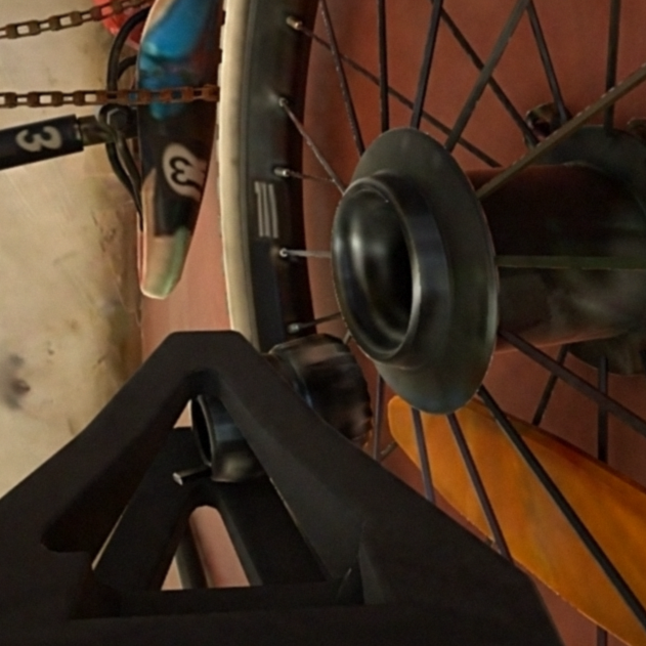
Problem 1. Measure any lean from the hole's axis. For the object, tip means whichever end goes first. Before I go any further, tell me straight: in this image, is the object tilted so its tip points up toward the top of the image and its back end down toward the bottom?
Yes
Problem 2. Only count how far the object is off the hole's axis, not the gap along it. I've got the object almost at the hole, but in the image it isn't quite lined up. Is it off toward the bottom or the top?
bottom
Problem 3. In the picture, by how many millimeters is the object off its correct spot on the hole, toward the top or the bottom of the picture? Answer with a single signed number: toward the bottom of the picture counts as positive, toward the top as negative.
+22.8 mm
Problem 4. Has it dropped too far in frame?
Yes
